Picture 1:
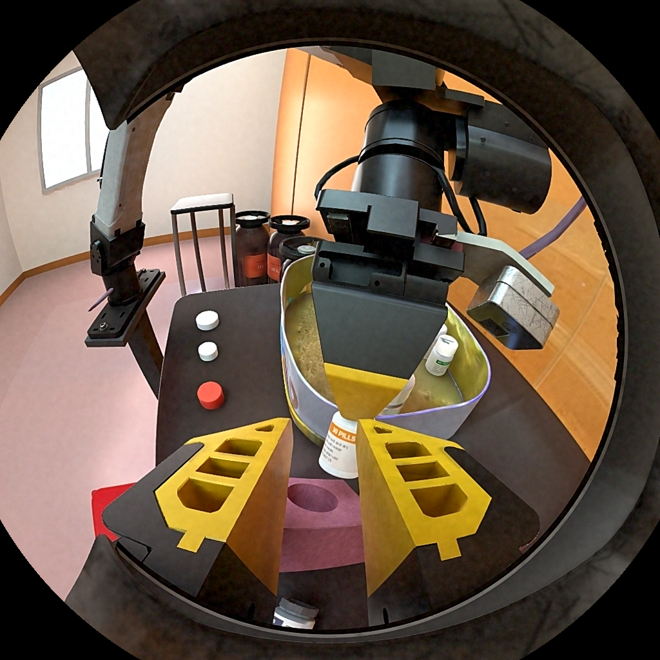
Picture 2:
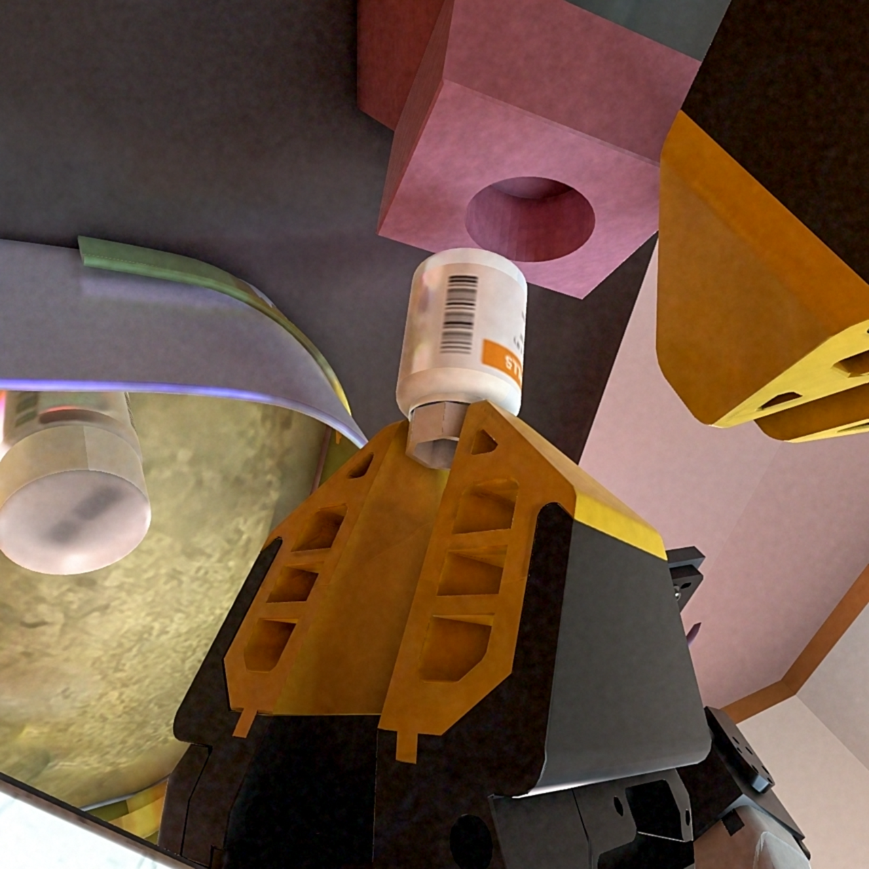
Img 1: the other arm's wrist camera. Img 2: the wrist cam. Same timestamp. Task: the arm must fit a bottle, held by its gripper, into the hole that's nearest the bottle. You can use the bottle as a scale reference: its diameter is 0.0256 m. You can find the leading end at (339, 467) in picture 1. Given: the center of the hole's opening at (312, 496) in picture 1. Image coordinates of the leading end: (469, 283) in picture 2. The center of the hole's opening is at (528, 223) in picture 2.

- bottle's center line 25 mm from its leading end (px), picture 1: (352, 430)
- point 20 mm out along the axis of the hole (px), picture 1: (321, 468)
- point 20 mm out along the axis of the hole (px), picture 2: (522, 295)
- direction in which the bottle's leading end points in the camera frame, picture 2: [0.11, -0.91, 0.41]
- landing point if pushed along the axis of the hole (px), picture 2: (478, 210)
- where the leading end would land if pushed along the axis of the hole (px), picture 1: (330, 495)

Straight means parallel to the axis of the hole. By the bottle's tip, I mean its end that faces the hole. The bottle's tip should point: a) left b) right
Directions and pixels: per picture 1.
b

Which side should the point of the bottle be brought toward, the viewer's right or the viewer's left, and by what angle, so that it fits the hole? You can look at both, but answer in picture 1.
The viewer's right, 2.2°

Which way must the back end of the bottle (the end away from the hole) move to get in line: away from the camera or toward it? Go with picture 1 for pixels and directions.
Away from the camera

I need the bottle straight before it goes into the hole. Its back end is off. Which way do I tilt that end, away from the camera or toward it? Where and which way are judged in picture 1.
Away from the camera.

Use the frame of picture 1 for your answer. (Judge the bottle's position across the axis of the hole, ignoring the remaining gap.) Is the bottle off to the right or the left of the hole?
It's off to the right.

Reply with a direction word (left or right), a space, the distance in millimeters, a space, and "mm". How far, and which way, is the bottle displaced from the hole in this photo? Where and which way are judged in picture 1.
right 9.9 mm

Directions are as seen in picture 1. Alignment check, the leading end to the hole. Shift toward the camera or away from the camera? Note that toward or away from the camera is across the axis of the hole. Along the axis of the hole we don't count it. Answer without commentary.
toward
